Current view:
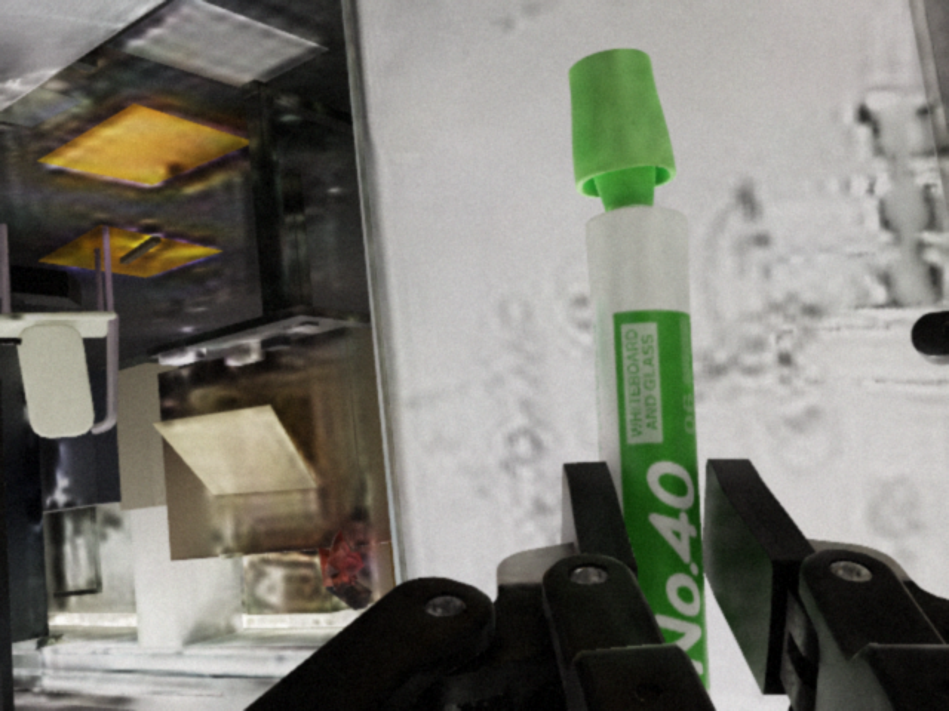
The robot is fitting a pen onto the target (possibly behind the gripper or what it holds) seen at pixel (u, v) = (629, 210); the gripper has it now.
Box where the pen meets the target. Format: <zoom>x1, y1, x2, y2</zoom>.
<zoom>500, 100, 780, 380</zoom>
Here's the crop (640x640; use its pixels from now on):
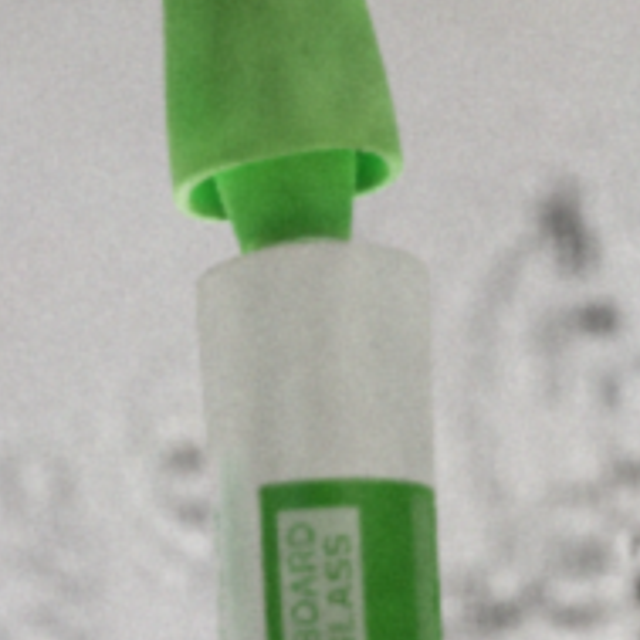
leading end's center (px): [310, 274]
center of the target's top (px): [297, 250]
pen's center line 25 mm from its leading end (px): [326, 584]
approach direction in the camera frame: [-0.11, -0.98, 0.14]
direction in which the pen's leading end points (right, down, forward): [-0.02, -0.99, 0.15]
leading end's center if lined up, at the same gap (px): [301, 283]
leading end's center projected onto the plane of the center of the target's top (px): [305, 240]
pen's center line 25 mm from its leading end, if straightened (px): [353, 583]
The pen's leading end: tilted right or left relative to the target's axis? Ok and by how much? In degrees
right, 4.8°
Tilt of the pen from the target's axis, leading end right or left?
right
